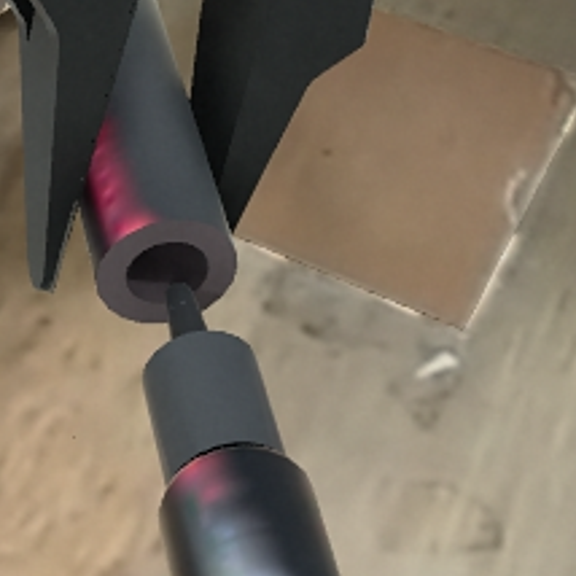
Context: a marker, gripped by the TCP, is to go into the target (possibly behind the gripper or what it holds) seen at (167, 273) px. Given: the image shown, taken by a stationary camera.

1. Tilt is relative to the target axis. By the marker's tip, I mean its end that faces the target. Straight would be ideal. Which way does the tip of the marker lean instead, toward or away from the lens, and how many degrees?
Away from the lens, 3°
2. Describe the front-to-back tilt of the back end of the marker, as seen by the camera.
Leaning toward the camera
